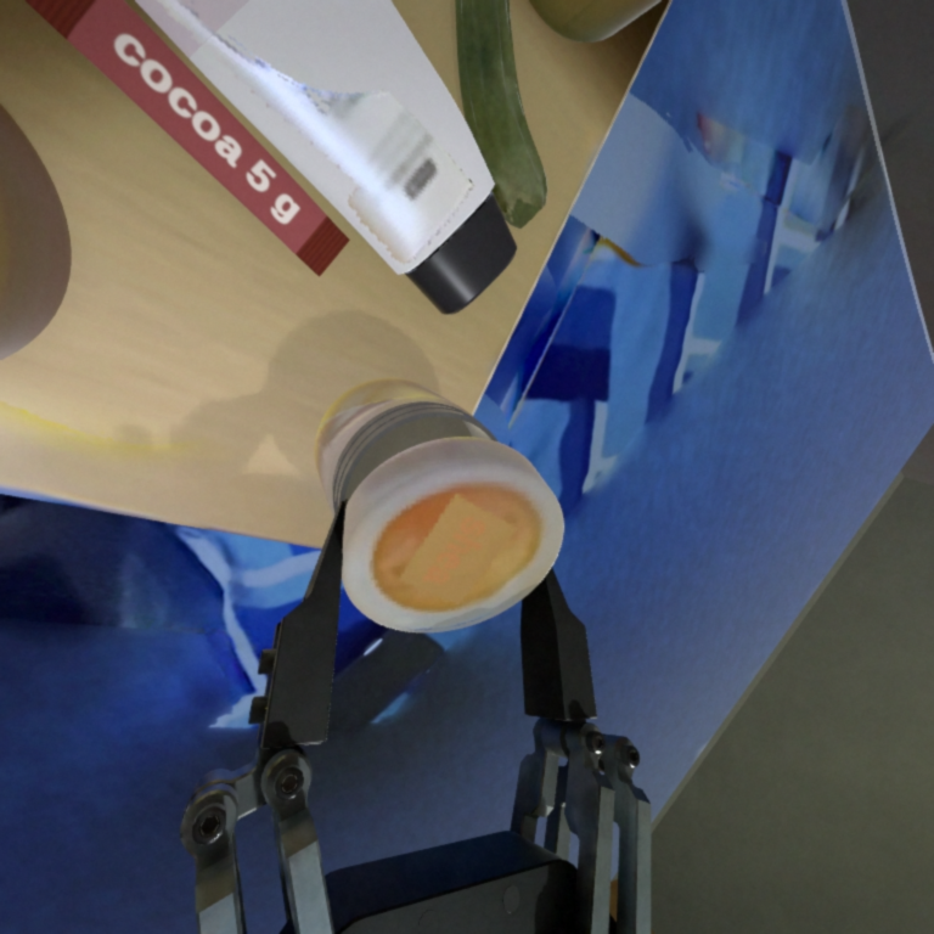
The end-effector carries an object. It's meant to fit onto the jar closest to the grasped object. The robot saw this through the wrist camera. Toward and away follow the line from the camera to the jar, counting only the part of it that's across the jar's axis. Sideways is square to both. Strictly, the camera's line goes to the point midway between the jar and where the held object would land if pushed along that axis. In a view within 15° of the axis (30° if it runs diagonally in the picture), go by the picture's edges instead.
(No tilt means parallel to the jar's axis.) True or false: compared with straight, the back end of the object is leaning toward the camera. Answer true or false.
false
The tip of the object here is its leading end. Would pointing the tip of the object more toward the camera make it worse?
Yes
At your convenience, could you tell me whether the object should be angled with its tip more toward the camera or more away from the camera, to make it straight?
Away
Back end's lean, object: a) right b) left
b
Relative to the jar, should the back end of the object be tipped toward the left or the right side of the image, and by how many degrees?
Toward the right side, 14 degrees
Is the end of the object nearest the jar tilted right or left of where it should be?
right
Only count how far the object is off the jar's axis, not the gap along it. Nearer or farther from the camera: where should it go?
nearer
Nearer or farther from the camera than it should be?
farther
